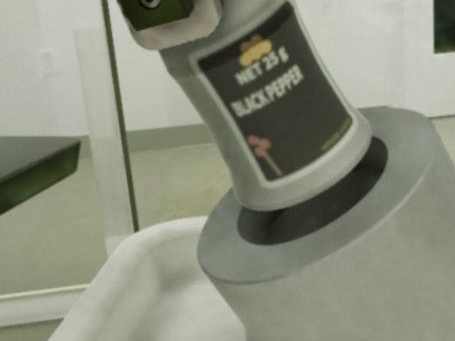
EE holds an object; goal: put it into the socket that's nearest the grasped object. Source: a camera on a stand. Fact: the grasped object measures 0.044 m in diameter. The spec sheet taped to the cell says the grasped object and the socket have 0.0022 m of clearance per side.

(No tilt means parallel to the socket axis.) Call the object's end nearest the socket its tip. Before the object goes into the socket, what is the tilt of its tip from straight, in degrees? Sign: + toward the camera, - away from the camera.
-2°

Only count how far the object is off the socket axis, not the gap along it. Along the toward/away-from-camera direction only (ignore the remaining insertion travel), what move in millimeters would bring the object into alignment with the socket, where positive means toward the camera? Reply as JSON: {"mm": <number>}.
{"mm": 9}

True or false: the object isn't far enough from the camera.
False

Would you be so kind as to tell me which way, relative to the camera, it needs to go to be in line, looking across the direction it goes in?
Toward the camera

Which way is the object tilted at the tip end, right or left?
Left

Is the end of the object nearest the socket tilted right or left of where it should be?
left

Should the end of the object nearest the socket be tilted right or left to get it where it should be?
right
